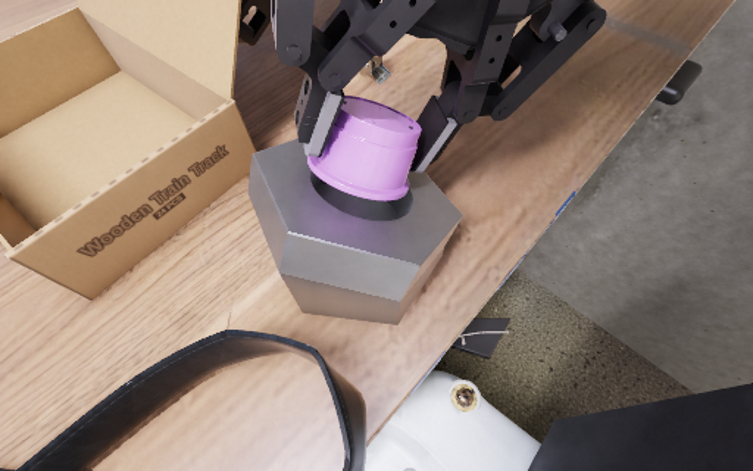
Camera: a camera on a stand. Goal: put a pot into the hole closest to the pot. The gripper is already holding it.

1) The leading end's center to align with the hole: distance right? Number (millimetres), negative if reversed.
4.7
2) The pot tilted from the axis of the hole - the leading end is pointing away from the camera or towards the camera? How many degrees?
7° towards
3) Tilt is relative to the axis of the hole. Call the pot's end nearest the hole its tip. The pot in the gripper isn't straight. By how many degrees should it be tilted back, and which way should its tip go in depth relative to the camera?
7°, tip away from the camera
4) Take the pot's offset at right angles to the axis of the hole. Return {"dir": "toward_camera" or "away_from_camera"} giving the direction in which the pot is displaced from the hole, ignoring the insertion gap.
{"dir": "away_from_camera"}
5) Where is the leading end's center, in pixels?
[358, 172]
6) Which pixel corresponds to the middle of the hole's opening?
[363, 185]
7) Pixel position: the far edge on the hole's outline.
[371, 161]
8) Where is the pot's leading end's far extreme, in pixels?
[365, 155]
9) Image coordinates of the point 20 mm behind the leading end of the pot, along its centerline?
[369, 139]
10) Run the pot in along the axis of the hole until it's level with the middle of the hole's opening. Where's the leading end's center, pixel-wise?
[356, 180]
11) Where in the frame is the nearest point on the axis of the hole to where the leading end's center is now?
[365, 178]
